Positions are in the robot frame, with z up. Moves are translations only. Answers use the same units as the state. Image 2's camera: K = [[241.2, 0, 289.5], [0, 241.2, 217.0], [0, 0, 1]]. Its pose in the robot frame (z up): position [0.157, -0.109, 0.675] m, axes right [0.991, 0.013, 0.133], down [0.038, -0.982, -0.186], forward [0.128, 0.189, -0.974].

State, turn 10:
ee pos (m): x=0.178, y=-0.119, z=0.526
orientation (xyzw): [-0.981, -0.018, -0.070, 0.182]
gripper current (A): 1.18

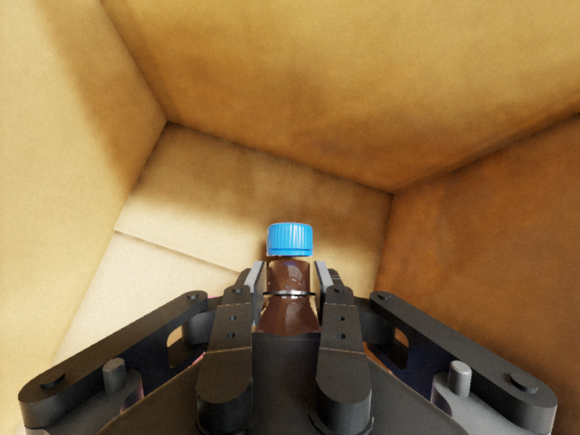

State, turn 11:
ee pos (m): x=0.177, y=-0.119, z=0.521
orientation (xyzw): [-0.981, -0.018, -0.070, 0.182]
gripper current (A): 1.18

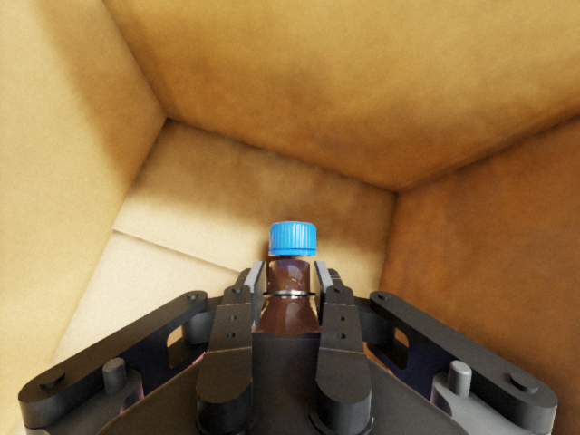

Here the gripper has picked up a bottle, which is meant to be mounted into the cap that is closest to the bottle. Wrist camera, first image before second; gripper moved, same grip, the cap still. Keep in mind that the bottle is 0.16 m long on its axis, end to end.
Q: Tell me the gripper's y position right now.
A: -0.119 m
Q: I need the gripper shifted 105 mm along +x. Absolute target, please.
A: x=0.282, y=-0.119, z=0.521
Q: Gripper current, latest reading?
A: 1.18 A
